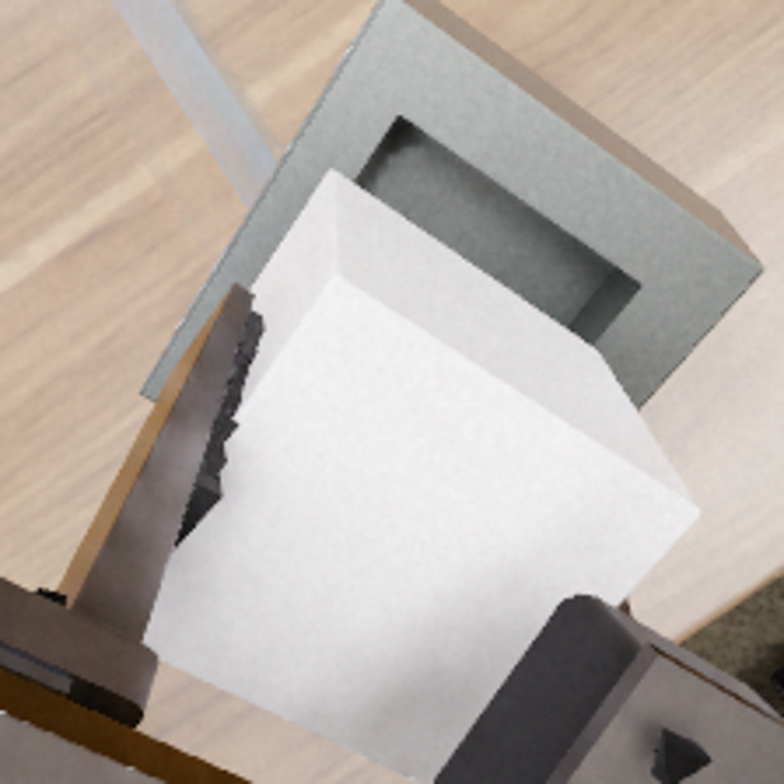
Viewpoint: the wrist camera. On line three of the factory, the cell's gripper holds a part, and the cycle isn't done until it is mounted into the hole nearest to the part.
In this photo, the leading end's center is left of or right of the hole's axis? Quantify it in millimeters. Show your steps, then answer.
Leading end at [376, 392], hole at [438, 319]
Gap along the axis ≈ 31.6 mm
Pushed straight in, it lands at [384, 330]
Its miss has a component of 52.7 px left
Scale that way ≈ 4.36 px/mm
Offset = 52.7 / 4.36 = 12.1 mm
Answer: 12.1 mm left
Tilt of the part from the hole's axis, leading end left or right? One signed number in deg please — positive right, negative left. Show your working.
Leading end at [376, 392]
50 mm back along its center line: [391, 518]
If it were straight, that would be at [358, 531]
The difference has a component of 32.2 px right
At about 6.23 px/mm, that's 32.2 / 6.23 = 5.2 mm
Its back end leans asin(5.2 / 50) = 6° that way, so its leading end points left
Answer: -6
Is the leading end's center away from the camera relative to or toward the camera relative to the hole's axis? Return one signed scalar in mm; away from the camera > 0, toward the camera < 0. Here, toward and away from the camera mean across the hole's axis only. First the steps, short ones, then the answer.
Leading end at [376, 392], hole at [438, 319]
Gap along the axis ≈ 31.6 mm
Pushed straight in, it lands at [384, 330]
Its miss has a component of 15.7 px away from the camera
Scale that way ≈ 4.04 px/mm
Offset = 15.7 / 4.04 = 3.9 mm
Answer: 3.9
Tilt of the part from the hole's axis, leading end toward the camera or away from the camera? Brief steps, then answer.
If it were straight, the part would be seen about 27° from end-on
It's seen about 24° from end-on
Its back end leans 27 - 24 = 3° toward the camera, so its leading end points away from the camera
Answer: away
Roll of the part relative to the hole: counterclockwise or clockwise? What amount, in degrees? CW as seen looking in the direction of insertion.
1 degree clockwise
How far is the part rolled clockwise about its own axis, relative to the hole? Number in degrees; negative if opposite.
1
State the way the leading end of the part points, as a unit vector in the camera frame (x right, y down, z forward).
[-0.09, -0.44, 0.89]
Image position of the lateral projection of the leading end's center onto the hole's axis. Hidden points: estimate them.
[437, 380]
